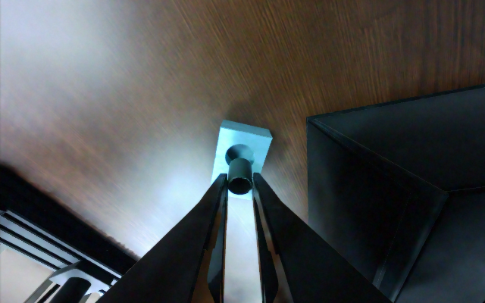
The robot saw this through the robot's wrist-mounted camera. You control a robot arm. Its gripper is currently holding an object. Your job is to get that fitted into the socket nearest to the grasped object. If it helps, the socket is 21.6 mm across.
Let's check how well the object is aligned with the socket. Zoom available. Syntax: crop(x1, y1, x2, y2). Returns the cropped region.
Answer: crop(210, 100, 310, 200)
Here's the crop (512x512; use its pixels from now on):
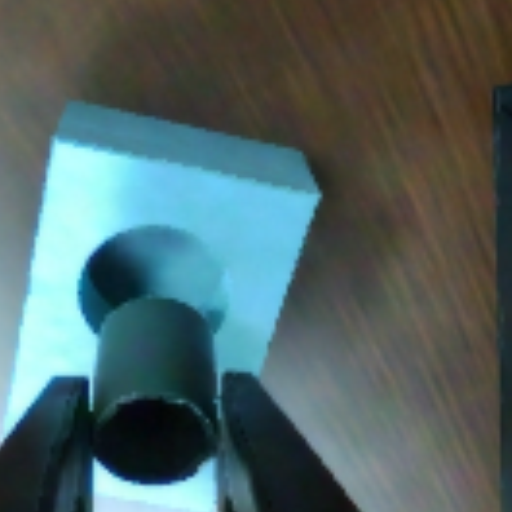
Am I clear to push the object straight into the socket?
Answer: No. Tilt the object's rear end 5.5° closer to the camera, pivoting on its leading end. Shift the object 0.50 cm closer to the camera. Then guide it straight in.
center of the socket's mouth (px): (154, 295)
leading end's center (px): (156, 341)
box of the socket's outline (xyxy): [78, 225, 231, 359]
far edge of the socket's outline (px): (152, 359)
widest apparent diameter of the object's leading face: 116 px
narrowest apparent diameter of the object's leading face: 92 px
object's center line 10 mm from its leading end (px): (155, 390)
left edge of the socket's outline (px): (77, 293)
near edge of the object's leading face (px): (157, 294)
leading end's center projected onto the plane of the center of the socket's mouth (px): (156, 326)
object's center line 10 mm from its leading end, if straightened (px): (155, 384)
